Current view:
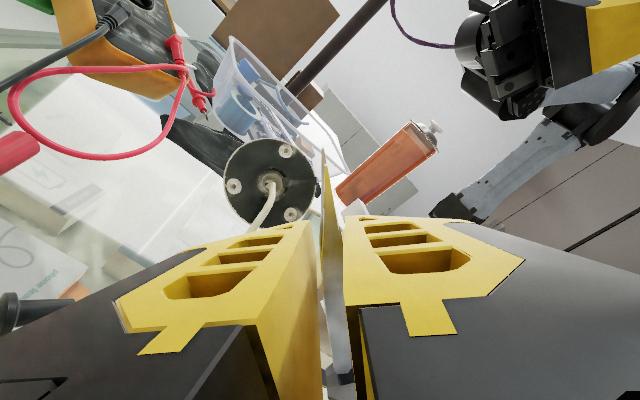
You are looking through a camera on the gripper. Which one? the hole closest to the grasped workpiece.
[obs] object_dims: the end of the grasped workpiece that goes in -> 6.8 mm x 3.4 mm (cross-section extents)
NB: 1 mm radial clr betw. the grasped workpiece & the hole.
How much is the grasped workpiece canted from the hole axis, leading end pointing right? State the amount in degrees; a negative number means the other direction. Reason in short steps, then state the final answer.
Leading end at (342, 369)
50 mm back along its center line: (333, 270)
If it were straight, that would be at (303, 265)
The difference has a component of 25.2 px right
At about 3.37 px/mm, that's 25.2 / 3.37 = 7.5 mm
Its back end leans asin(7.5 / 50) = 9° that way, so its leading end points left
=> -9
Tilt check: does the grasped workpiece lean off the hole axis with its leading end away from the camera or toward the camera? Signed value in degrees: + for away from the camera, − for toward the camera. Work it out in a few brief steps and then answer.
Leading end at (342, 369)
50 mm back along its center line: (333, 270)
If it were straight, that would be at (303, 265)
The difference has a component of 13.1 px toward the camera
At about 2.03 px/mm, that's 13.1 / 2.03 = 6.5 mm
Its back end leans asin(6.5 / 50) = 7° that way, so its leading end points away from the camera
=> 7
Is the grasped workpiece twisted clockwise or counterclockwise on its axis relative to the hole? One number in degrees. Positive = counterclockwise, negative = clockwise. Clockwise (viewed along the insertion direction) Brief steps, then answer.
Across its leading end, its midline runs from (334, 370) to (349, 369)
Matched to the hole, that would run from (334, 370) to (349, 368)
So it's rolled about 2° clockwise
=> -2
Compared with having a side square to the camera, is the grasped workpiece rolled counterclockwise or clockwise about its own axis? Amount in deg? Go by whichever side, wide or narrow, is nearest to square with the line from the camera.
2° counterclockwise
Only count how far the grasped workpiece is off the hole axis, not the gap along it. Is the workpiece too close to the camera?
No.
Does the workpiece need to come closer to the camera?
Yes.
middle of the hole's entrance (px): (349, 376)
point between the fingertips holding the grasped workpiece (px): (329, 231)
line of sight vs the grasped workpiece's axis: 29°
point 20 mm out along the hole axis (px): (336, 339)
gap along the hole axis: 2.0 mm
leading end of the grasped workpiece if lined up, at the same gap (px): (348, 372)
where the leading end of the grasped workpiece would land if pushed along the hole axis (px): (343, 373)
